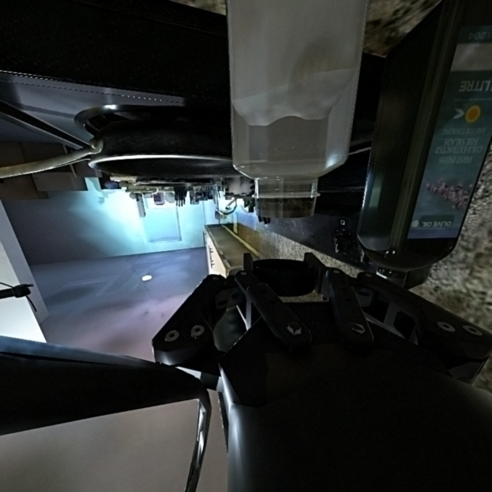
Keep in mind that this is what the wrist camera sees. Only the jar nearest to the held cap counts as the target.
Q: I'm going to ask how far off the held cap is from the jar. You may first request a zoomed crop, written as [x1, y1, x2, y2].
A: [210, 190, 340, 320]
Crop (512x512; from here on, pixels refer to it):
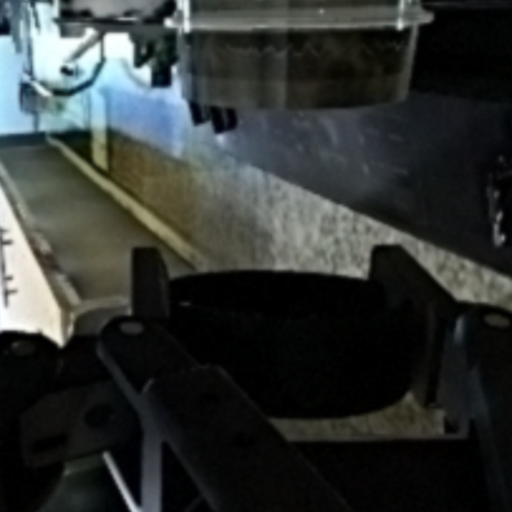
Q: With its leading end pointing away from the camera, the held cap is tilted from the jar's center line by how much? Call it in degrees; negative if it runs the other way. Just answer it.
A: 12
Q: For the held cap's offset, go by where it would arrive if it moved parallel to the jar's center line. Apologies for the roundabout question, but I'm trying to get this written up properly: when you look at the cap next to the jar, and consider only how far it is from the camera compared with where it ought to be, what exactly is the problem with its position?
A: It's too close to the camera
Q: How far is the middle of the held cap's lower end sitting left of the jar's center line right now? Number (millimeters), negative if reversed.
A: 1
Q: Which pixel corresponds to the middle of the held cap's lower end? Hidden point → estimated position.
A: [279, 289]
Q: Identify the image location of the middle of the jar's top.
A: [290, 95]
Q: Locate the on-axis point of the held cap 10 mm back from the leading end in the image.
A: [279, 334]
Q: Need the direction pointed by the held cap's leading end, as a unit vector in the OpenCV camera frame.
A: [0.00, -1.00, -0.09]
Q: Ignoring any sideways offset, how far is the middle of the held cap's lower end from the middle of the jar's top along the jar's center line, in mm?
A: 41 mm
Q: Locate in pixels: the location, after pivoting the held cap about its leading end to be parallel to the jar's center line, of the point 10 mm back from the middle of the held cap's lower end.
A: [278, 331]
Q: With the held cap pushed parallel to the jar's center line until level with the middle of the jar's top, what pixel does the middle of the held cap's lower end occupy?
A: [287, 104]
